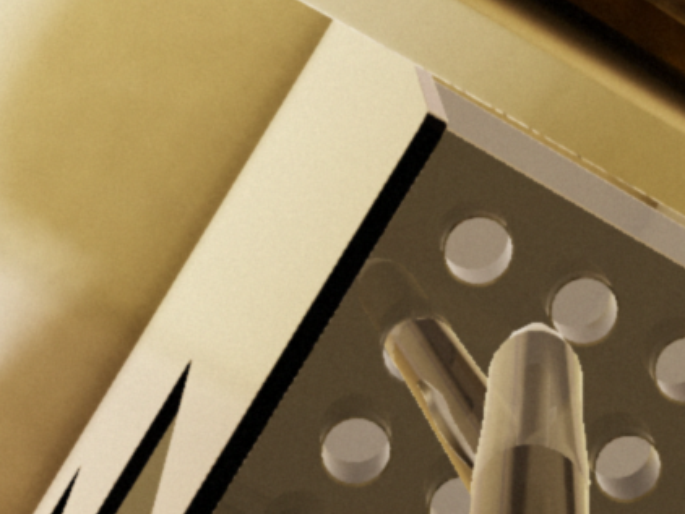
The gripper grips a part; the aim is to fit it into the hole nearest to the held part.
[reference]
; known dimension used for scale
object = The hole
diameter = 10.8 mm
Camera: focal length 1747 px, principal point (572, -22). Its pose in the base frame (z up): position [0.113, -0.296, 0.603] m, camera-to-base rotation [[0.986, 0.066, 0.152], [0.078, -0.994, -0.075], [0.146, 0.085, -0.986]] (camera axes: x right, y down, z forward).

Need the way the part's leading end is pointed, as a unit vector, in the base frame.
[0.14, -0.01, -0.99]
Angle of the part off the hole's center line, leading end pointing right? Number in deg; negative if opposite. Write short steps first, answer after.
Leading end at (536, 335)
50 mm back along its center line: (530, 481)
If it were straight, that would be at (603, 487)
The difference has a component of 72.0 px left
At about 10.57 px/mm, that's 72.0 / 10.57 = 6.8 mm
Its rear end leans asin(6.8 / 50) = 8° that way, so its leading end points right
Answer: 8
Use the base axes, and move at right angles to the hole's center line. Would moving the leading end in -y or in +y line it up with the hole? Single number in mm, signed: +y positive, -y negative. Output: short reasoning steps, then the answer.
Move right ≈ -0.6 mm, along [1.00, 0.08, 0.00]
Move down in the image ≈ 6.7 mm, along [0.08, -1.00, 0.00]
y: -0.6 × 0.08 + 6.7 × -1.0 = -6.7 mm
Answer: -6.7
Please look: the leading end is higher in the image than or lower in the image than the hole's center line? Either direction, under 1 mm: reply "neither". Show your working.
Leading end at (536, 335), hole at (478, 250)
Gap along the axis ≈ 71.0 mm
Pushed straight in, it lands at (481, 210)
Its miss has a component of 40.7 px up in the image
Scale that way ≈ 6.05 px/mm
Offset = 40.7 / 6.05 = 6.7 mm
Answer: Higher
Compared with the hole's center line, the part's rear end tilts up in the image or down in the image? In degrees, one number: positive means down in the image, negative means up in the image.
-1
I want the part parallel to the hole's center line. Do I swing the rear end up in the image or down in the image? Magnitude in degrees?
1 degree down
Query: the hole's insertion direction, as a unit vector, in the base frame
[0.00, 0.00, -1.00]
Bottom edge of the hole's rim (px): (478, 284)
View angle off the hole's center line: 15 degrees
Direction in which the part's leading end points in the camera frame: [-0.01, -0.07, 1.00]
